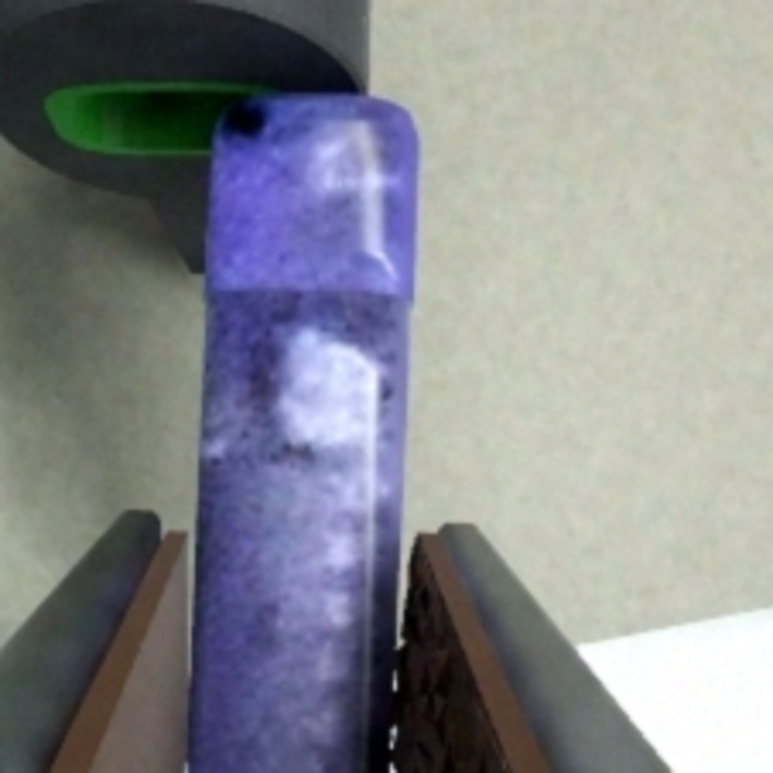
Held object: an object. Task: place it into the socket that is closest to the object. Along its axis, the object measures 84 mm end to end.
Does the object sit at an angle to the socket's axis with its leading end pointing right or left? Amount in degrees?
Right, 1°
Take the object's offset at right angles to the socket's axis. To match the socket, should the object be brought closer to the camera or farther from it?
Farther
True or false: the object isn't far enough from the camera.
True
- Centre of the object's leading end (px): (316, 116)
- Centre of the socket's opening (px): (175, 121)
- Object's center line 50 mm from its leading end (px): (294, 609)
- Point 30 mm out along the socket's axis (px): (170, 408)
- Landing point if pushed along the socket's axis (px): (316, 106)
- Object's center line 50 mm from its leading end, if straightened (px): (304, 610)
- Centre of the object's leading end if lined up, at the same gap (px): (175, 131)
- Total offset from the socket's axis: 15.1 mm
